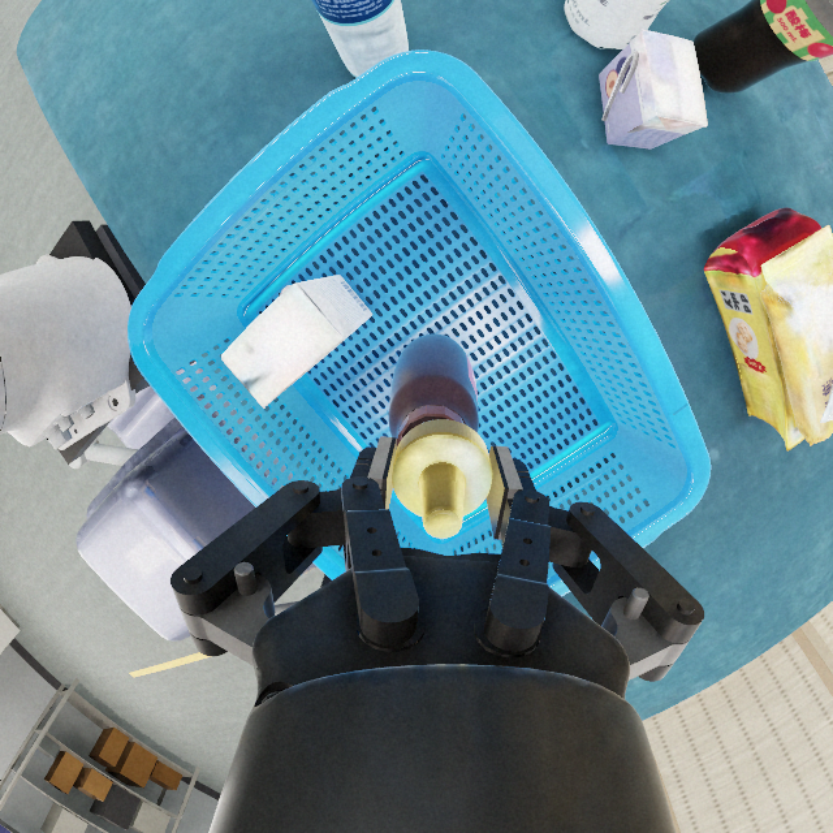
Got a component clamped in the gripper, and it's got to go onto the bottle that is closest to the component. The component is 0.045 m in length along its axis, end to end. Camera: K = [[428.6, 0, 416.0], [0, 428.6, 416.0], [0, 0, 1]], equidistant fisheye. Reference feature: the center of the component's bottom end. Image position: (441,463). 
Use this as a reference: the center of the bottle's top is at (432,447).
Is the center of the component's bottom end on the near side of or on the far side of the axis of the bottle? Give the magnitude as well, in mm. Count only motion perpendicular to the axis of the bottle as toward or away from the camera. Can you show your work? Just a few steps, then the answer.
Leading end at (441,463), bottle at (432,447)
Gap along the axis ≈ 19.0 mm
Pushed straight on, it lands at (441,444)
Its miss has a component of 3.2 px to the near side
Scale that way ≈ 1.95 px/mm
Offset = 3.2 / 1.95 = 1.6 mm
Final answer: 1.6 mm to the near side
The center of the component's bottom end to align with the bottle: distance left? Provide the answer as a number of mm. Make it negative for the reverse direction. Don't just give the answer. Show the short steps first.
Leading end at (441,463), bottle at (432,447)
Gap along the axis ≈ 19.0 mm
Pushed straight on, it lands at (441,444)
Its miss has a component of 8.7 px right
Scale that way ≈ 2.15 px/mm
Offset = 8.7 / 2.15 = 4.0 mm
Final answer: +4.0
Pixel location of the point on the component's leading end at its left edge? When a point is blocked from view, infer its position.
(394,462)
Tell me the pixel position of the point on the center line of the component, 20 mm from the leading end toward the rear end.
(442,487)
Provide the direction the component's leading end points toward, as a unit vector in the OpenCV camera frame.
[0.05, -0.36, 0.93]
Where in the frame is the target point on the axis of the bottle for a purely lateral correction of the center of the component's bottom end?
(432,466)
